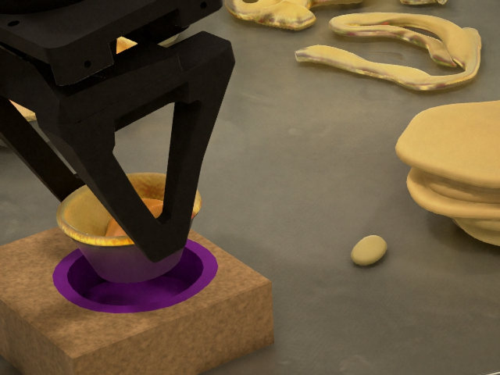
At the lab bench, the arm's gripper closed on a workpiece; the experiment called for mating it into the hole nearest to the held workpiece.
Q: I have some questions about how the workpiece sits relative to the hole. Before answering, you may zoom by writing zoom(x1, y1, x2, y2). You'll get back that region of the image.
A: zoom(20, 85, 310, 375)
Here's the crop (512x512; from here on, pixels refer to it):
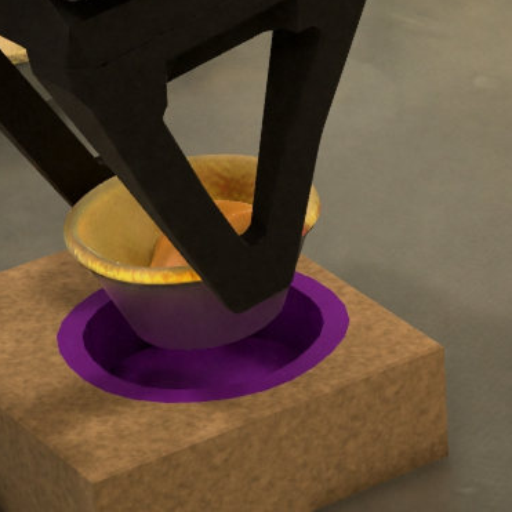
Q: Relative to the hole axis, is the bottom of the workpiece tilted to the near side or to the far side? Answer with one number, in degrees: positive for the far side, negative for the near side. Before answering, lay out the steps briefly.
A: Bottom at [209, 316]
10 mm back along its center line: [201, 273]
If it were straight, that would be at [205, 273]
The difference has a component of 0.5 px to the far side
At about 2.31 px/mm, that's 0.5 / 2.31 = 0.2 mm
Its top leans asin(0.2 / 10) = 1° that way, so its bottom points to the near side
Answer: -1
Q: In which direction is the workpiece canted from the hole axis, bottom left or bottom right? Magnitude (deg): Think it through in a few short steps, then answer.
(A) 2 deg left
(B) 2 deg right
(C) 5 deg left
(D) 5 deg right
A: Bottom at [209, 316]
10 mm back along its center line: [201, 273]
If it were straight, that would be at [205, 273]
The difference has a component of 4.3 px left
At about 4.92 px/mm, that's 4.3 / 4.92 = 0.9 mm
Its top leans asin(0.9 / 10) = 5° that way, so its bottom points right
Answer: D
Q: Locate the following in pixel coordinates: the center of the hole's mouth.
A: [203, 329]
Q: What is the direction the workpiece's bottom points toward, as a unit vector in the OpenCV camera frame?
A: [0.13, 0.89, 0.43]
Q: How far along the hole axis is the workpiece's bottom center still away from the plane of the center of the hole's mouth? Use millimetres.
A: 2.8 mm
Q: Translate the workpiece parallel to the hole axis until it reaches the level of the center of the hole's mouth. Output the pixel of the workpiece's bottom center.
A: [210, 328]
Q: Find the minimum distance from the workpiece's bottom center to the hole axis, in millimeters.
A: 1.4 mm
